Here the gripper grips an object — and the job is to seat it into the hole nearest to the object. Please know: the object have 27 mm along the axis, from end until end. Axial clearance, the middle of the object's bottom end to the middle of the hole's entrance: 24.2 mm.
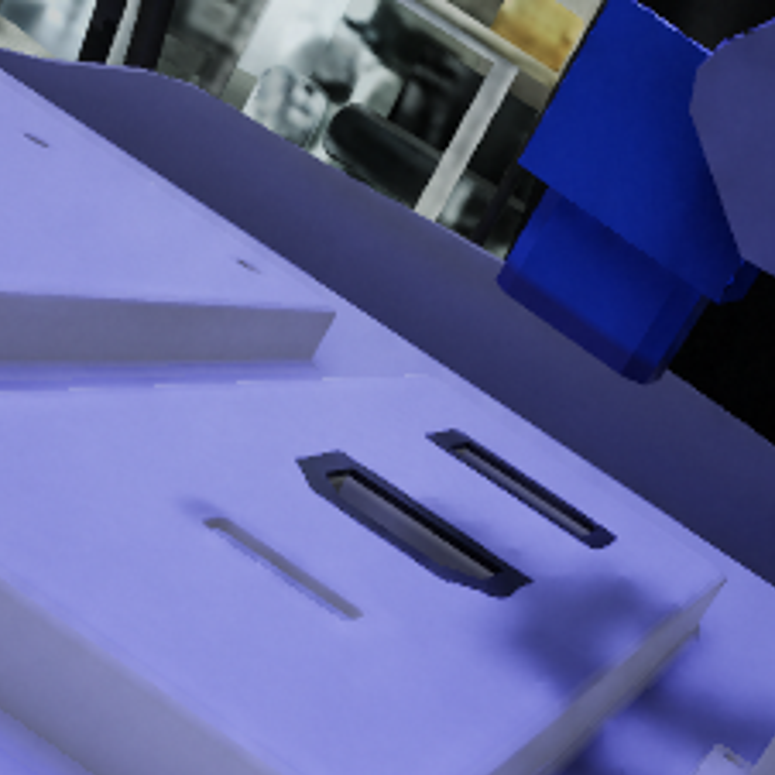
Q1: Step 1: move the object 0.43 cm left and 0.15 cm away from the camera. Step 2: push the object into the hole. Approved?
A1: Not yet. Tilt the object's back end 4° away from the camera, pivoting on its bottom. Then make that move, and guide it straight in.
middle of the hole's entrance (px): (408, 524)
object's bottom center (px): (574, 332)
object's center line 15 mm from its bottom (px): (661, 189)
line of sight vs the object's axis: 78°
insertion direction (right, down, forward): [-0.53, 0.81, 0.25]
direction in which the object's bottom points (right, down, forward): [-0.54, 0.78, 0.32]
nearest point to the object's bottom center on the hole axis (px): (535, 305)
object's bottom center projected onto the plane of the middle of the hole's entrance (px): (446, 550)
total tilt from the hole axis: 5°
